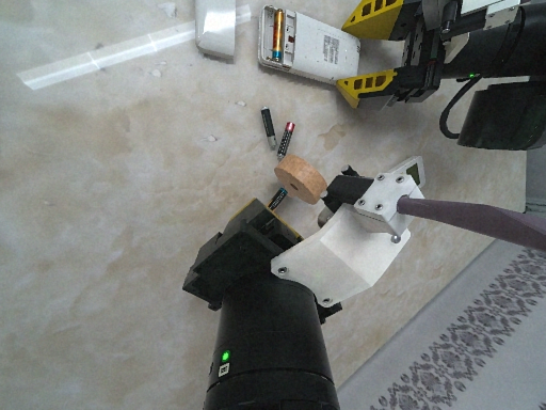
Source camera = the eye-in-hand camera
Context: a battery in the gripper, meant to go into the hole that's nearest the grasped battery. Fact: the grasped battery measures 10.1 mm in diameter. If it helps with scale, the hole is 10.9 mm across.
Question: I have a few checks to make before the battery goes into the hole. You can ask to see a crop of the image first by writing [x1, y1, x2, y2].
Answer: [210, 130, 320, 240]
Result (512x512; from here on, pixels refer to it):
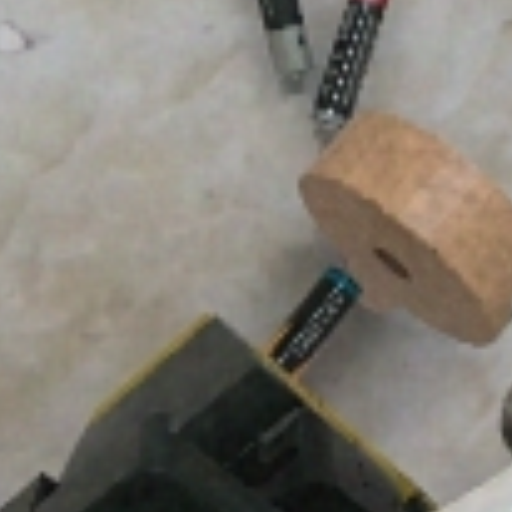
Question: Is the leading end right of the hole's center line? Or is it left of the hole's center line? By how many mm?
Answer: 6 mm left
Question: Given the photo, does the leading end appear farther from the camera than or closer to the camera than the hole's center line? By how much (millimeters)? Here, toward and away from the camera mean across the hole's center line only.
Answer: Unclear from this view: somewhere between 6 mm closer and 12 mm farther. A closer look or another angle would help.
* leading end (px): [347, 277]
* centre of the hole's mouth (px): [392, 264]
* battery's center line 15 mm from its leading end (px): [307, 329]
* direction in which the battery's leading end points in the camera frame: [0.61, -0.79, 0.13]
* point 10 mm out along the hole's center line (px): [363, 298]
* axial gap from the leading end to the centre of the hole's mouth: 7 mm
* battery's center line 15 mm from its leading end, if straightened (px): [304, 326]
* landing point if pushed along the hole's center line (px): [367, 254]
